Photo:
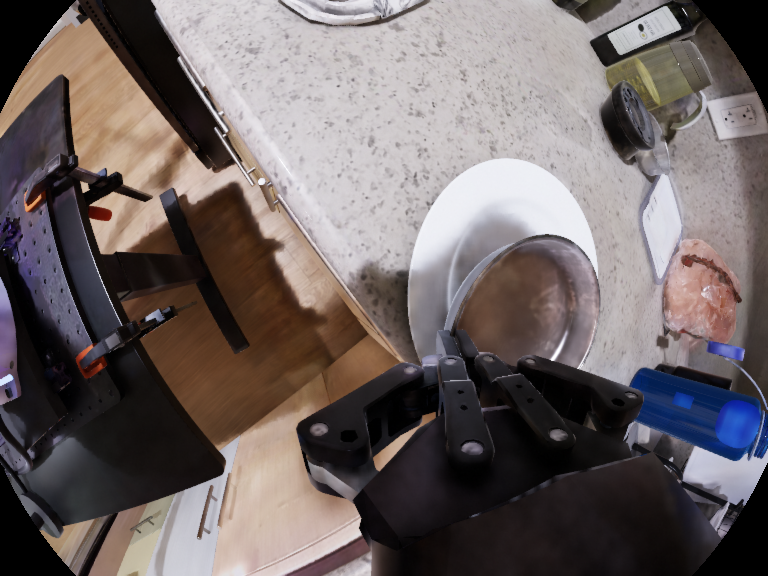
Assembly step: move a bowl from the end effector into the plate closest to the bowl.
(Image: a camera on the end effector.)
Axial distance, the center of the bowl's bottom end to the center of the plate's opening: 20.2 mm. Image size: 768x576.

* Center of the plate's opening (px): [530, 291]
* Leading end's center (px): [515, 325]
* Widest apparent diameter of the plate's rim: 246 px
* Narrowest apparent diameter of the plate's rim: 177 px
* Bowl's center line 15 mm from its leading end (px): [528, 332]
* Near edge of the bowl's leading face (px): [448, 314]
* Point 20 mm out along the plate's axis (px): [548, 293]
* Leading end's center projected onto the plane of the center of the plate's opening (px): [498, 320]
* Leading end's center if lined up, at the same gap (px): [548, 293]
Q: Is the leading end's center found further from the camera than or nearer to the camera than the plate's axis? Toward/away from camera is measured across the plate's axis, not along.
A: Nearer
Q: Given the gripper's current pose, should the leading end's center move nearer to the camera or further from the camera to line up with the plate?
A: Further
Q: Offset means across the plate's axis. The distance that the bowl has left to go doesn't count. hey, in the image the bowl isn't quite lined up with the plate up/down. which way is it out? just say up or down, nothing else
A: down
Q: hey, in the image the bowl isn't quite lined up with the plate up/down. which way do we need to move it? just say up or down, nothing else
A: up
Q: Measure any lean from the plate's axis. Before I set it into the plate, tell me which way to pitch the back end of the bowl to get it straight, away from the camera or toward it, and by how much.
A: Away from the camera by 3.0°
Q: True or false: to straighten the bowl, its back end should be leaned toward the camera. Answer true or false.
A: false
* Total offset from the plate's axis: 41 mm
